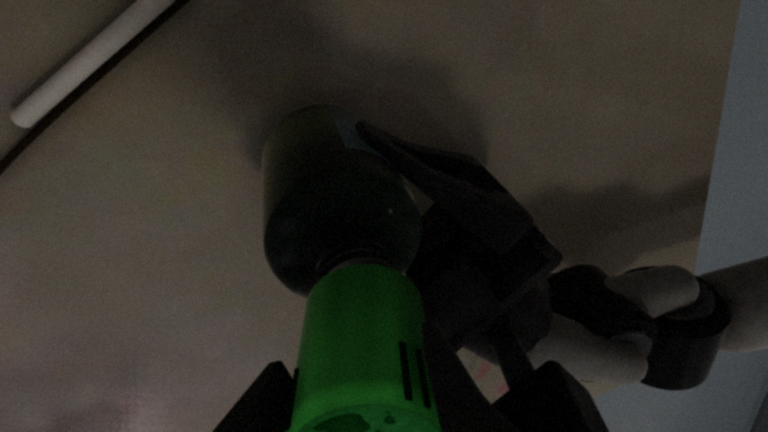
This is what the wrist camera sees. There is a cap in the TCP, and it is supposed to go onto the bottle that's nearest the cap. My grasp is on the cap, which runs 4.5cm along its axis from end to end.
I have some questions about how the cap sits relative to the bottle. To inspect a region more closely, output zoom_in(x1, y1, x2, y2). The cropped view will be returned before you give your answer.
zoom_in(260, 202, 490, 432)
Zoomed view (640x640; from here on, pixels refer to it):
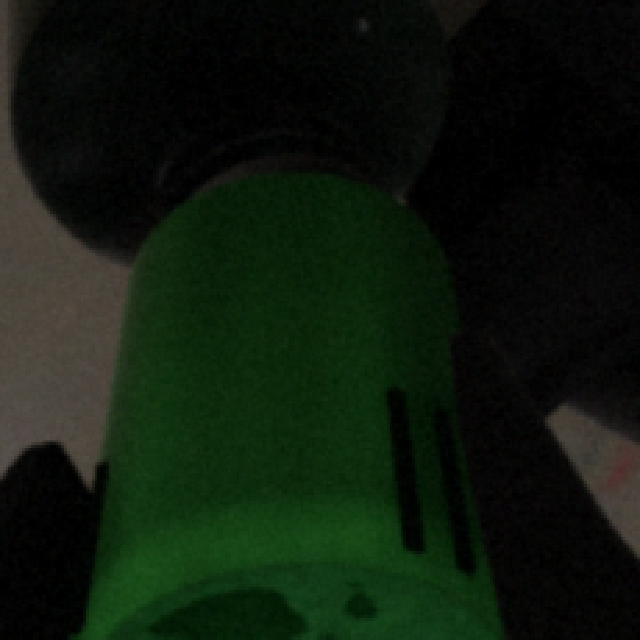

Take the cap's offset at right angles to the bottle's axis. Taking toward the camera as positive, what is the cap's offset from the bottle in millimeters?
-1.5 mm

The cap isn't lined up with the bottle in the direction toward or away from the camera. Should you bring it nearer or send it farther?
Nearer

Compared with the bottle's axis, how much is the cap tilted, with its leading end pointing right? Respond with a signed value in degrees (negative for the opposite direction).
9.9

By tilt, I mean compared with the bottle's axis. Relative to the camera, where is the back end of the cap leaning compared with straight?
Toward the camera

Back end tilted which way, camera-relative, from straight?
Toward the camera.
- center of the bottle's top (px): (277,243)
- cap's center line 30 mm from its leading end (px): (295,532)
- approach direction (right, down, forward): [-0.24, -0.54, 0.81]
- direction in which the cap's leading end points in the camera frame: [-0.06, -0.50, 0.87]
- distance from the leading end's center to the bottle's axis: 1.5 mm
